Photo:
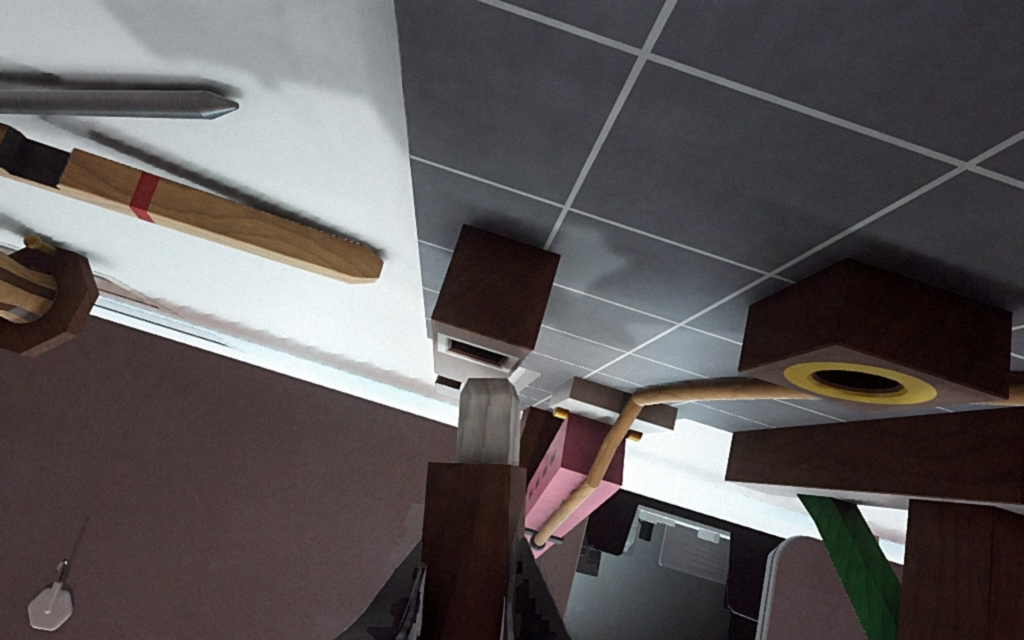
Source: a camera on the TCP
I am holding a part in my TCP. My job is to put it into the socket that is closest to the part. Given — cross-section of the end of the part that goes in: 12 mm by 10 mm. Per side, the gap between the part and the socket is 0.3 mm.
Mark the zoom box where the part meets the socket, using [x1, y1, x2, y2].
[340, 320, 660, 640]
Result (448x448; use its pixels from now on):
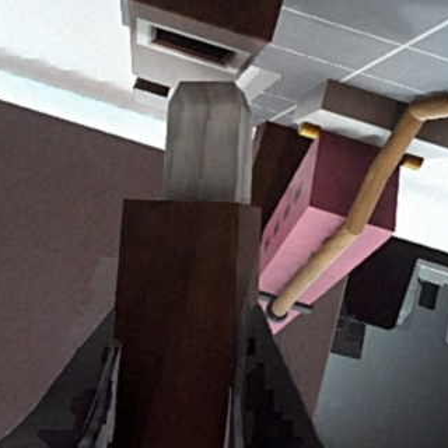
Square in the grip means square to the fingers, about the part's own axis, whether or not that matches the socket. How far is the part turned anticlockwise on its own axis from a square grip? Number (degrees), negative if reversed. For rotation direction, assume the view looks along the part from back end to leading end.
8
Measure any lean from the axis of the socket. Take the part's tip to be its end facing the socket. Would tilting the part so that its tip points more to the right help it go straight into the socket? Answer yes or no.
yes
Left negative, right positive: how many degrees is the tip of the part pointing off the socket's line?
-14°
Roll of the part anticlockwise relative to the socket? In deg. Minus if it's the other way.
17
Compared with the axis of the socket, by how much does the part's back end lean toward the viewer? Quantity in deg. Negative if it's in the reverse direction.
2
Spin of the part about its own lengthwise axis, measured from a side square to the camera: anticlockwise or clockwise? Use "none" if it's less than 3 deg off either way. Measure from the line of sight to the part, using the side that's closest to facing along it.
anticlockwise
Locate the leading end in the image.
(213, 87)
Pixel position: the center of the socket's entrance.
(189, 48)
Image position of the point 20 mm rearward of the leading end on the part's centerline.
(206, 233)
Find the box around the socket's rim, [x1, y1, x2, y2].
[150, 26, 233, 67]
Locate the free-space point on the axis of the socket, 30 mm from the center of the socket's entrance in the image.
(122, 263)
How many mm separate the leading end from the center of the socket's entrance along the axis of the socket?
4.0 mm
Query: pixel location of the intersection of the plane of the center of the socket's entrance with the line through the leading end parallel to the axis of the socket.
(221, 60)
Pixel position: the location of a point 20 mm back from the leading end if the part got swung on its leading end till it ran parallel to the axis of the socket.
(171, 227)
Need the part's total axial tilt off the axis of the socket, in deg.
14 deg
